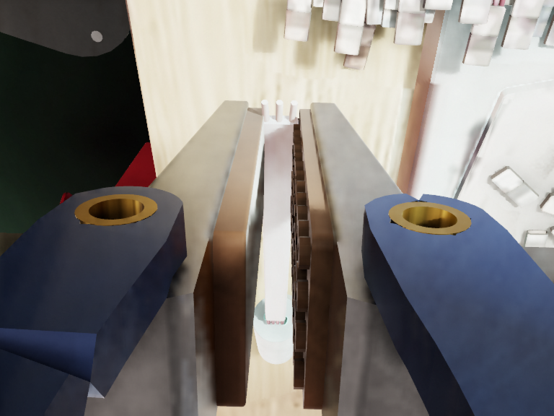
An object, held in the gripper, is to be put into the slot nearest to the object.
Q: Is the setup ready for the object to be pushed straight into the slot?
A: Not yet. Tilt the object's back end 7° toward the bottom of the picture, pivoting on its leading end. Turn it 13° clockwise, as seen from its back end. Shift the object 2.1 mm toward the top of the picture. Then slide it straight in.
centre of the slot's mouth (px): [275, 318]
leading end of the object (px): [275, 322]
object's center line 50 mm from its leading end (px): [276, 259]
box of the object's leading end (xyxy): [266, 320, 284, 324]
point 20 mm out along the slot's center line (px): [275, 304]
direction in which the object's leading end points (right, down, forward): [-0.01, 0.50, 0.87]
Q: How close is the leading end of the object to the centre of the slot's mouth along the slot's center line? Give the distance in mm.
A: Hard to tell from nearly end-on: about 0 to 6 mm. A look from the side would help.
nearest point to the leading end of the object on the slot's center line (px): [275, 316]
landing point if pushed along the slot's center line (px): [275, 324]
